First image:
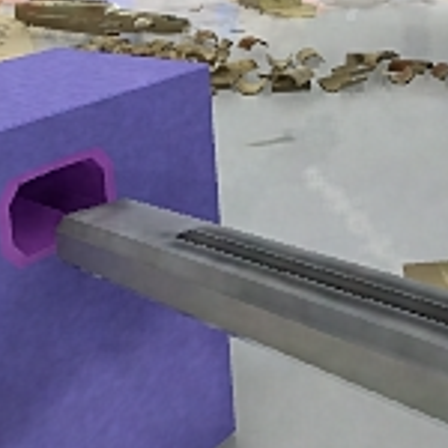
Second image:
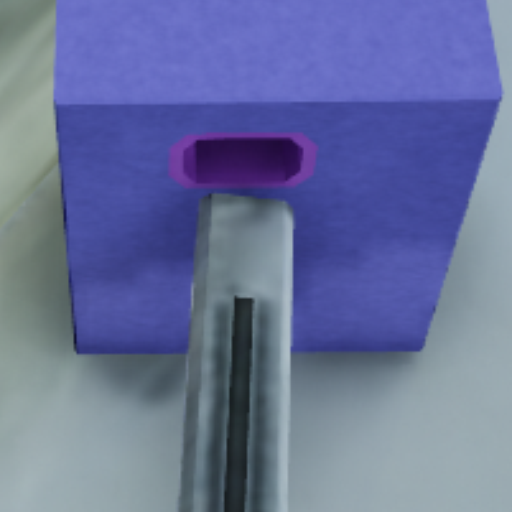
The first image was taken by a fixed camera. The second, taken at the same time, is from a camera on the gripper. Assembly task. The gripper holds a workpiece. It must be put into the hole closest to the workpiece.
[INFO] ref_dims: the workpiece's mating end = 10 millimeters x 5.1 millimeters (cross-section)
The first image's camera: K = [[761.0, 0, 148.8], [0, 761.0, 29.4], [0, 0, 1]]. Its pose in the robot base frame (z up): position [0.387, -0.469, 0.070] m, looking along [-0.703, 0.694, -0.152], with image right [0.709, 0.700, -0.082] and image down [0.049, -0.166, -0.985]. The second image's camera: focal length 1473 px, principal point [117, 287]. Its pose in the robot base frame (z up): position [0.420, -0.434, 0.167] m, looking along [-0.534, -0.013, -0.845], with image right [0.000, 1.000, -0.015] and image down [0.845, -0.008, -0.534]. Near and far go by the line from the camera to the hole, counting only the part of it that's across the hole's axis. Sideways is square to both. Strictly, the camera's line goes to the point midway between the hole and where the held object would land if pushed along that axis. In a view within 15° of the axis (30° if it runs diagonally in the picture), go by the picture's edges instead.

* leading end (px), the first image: [97, 230]
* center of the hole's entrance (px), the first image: [60, 204]
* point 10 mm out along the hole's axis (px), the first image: [125, 226]
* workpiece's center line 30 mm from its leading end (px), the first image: [343, 317]
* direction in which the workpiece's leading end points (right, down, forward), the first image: [-0.64, -0.01, 0.77]
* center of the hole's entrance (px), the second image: [242, 160]
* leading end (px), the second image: [245, 211]
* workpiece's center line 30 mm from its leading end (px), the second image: [233, 457]
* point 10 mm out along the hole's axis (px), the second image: [246, 237]
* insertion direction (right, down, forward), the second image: [0.00, -0.85, 0.53]
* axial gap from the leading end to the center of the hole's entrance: 5.5 mm
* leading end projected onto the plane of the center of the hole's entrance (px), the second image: [242, 169]
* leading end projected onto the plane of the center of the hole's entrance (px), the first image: [63, 218]

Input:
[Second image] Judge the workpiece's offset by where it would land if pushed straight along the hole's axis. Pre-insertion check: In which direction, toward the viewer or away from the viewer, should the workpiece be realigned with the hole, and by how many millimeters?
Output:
Toward the viewer, 1.6 mm

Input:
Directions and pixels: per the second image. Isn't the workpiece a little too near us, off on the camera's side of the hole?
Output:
No

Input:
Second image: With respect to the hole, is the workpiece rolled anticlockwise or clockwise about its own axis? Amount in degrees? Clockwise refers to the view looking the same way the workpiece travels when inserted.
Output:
clockwise, 5 degrees

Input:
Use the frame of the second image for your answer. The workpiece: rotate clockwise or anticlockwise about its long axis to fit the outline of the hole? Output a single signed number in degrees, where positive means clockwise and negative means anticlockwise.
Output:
-5

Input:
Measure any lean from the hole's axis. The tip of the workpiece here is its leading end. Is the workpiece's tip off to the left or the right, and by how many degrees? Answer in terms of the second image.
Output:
The right, 5°

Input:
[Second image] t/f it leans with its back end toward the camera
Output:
true

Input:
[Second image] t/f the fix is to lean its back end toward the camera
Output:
false
